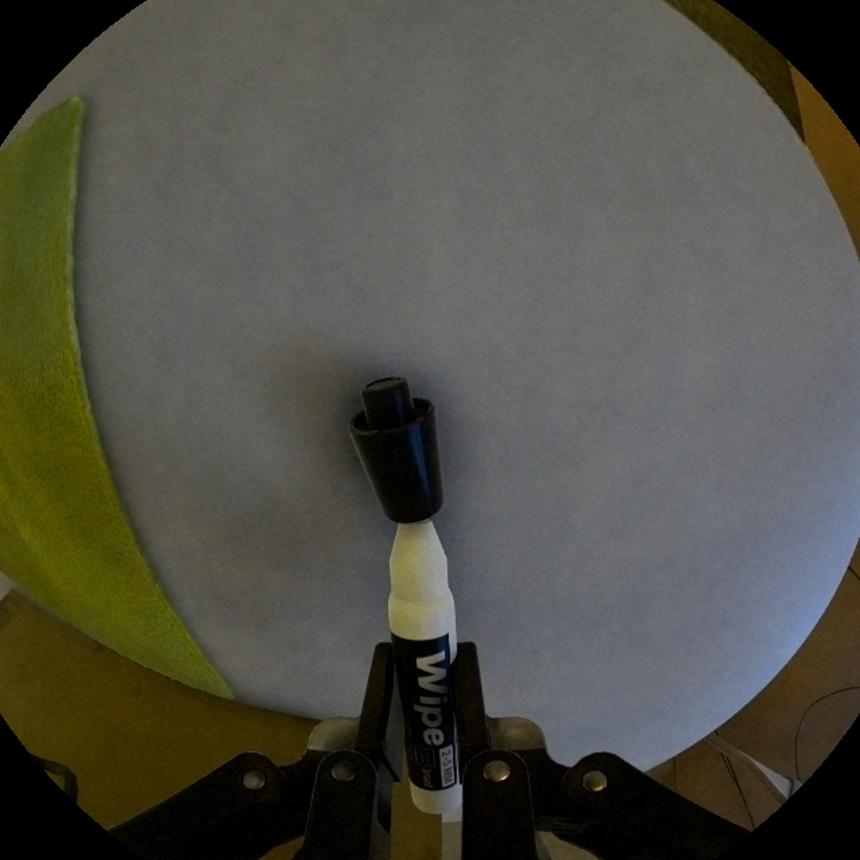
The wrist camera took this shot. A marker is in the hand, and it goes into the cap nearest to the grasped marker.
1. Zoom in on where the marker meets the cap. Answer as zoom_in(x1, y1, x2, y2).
zoom_in(320, 460, 560, 700)
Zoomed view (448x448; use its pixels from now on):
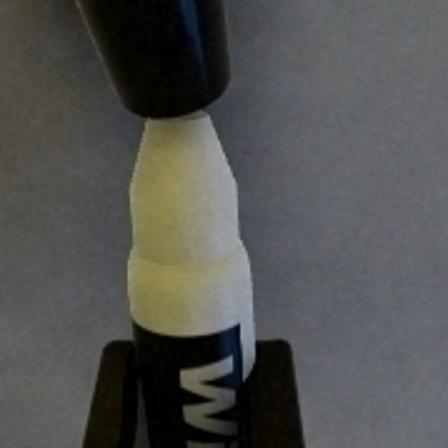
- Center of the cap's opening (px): [173, 81]
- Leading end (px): [177, 115]
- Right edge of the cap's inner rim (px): [228, 66]
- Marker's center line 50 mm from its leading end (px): [200, 421]
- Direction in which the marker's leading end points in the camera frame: [-0.06, -1.00, 0.06]
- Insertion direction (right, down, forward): [-0.18, -0.90, -0.39]
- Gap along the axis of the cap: 5 mm
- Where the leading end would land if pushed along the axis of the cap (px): [169, 85]

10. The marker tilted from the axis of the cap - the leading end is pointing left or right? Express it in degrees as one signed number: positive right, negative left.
11.0

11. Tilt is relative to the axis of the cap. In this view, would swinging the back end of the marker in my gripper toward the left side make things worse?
Yes

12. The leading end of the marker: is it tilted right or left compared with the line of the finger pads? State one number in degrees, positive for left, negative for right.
-0.2

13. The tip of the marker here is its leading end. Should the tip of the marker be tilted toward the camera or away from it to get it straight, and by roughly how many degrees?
Toward the camera, 25.8°

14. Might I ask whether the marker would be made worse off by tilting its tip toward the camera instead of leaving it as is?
No

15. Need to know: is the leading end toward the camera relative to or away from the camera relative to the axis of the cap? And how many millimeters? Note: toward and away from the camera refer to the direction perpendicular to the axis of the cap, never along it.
Toward, 1 mm
